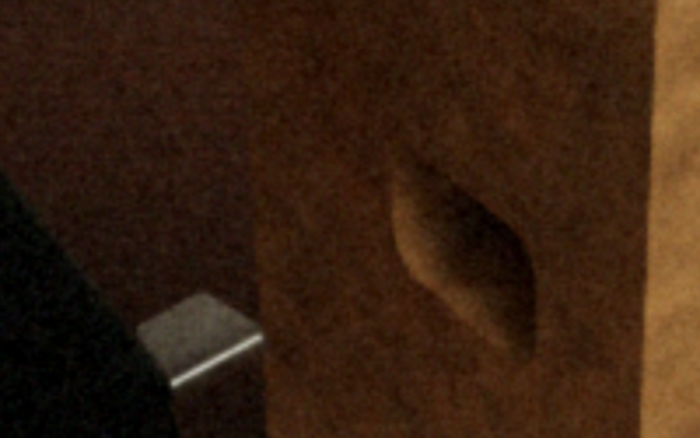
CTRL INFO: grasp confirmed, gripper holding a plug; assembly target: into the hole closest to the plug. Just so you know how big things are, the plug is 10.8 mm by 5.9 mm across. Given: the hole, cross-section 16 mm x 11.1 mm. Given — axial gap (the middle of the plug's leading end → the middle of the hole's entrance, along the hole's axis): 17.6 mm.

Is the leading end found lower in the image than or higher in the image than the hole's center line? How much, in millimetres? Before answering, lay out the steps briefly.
Leading end at (236, 321), hole at (462, 254)
Gap along the axis ≈ 17.6 mm
Pushed straight in, it lands at (465, 216)
Its miss has a component of 33.5 px toward the top of the picture
Scale that way ≈ 15.06 px/mm
Offset = 33.5 / 15.06 = 2.2 mm
So: higher, 2.2 mm

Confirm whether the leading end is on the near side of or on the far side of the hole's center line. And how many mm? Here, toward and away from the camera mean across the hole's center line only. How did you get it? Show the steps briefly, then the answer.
Leading end at (236, 321), hole at (462, 254)
Gap along the axis ≈ 17.6 mm
Pushed straight in, it lands at (465, 216)
Its miss has a component of 19.2 px to the near side
Scale that way ≈ 7.05 px/mm
Offset = 19.2 / 7.05 = 2.7 mm
So: near side, 2.7 mm

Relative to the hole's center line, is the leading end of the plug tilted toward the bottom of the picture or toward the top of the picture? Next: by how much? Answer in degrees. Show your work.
Leading end at (236, 321)
10 mm back along its center line: (95, 399)
If it were straight, that would be at (92, 387)
The difference has a component of 11.9 px toward the bottom of the picture
At about 16.62 px/mm, that's 11.9 / 16.62 = 0.7 mm
Its tail end leans asin(0.7 / 10) = 4° that way, so its leading end points toward the top of the picture
So: up, 4 degrees

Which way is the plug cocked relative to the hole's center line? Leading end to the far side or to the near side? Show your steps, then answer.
Leading end at (236, 321)
10 mm back along its center line: (95, 399)
If it were straight, that would be at (92, 387)
The difference has a component of 3.8 px to the far side
At about 5.83 px/mm, that's 3.8 / 5.83 = 0.7 mm
Its tail end leans asin(0.7 / 10) = 4° that way, so its leading end points to the near side
So: near side

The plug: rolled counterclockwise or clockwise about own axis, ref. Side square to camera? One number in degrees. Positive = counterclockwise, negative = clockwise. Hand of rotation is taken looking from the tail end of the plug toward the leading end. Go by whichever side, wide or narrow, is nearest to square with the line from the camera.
-30

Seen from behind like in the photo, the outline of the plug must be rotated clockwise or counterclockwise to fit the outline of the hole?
clockwise

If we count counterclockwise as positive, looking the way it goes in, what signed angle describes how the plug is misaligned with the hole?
15°
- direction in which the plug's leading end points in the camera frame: [0.73, -0.43, 0.53]
